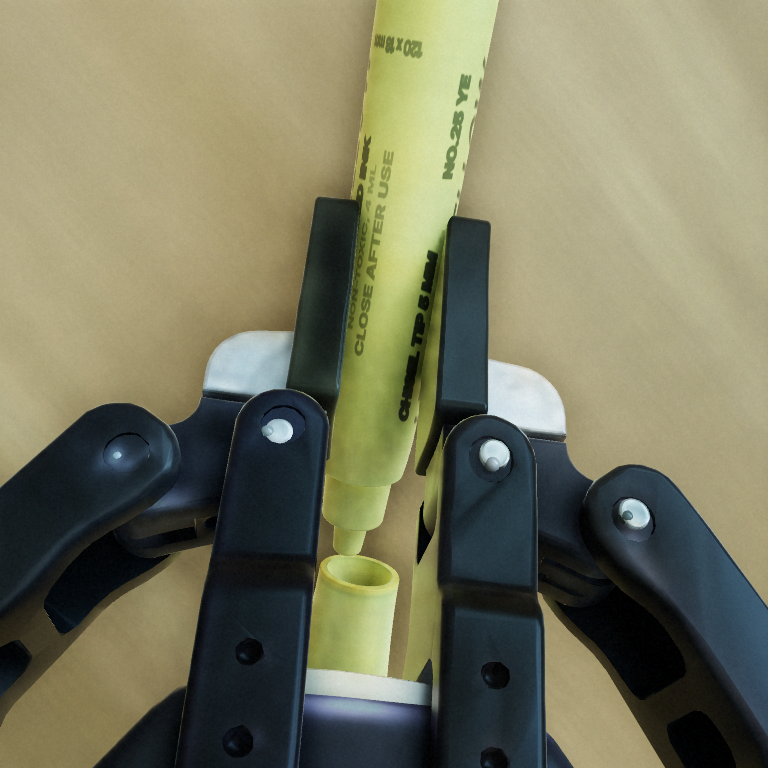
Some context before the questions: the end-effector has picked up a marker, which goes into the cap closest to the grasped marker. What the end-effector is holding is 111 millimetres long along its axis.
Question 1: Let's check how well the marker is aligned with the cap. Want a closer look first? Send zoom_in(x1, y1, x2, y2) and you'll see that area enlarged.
zoom_in(230, 430, 440, 640)
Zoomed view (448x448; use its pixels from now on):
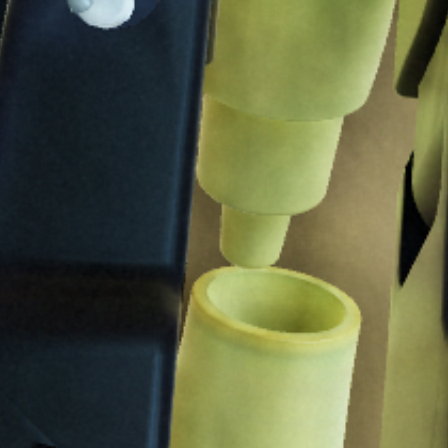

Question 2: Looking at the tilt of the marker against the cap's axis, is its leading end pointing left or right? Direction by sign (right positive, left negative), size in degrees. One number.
+1

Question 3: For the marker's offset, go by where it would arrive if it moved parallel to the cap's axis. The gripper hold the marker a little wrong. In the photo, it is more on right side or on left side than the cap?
Left side

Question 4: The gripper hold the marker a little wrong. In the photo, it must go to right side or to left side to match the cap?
Right side

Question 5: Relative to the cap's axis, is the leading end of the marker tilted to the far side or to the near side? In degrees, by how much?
Far side, 9°

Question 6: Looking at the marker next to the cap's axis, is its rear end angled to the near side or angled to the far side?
Near side
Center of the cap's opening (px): (277, 301)
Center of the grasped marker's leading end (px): (246, 272)
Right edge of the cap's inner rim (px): (346, 314)
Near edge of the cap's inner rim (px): (272, 330)
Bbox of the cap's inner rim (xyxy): [208, 271, 345, 333]
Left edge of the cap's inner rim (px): (208, 288)
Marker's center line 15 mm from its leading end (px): (271, 121)
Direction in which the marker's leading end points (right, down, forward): [-0.16, 0.92, 0.35]
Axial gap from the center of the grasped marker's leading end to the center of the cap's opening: 2.8 mm
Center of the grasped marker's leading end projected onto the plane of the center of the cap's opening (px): (240, 301)
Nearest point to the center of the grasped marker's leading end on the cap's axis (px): (282, 272)
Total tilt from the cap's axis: 9°
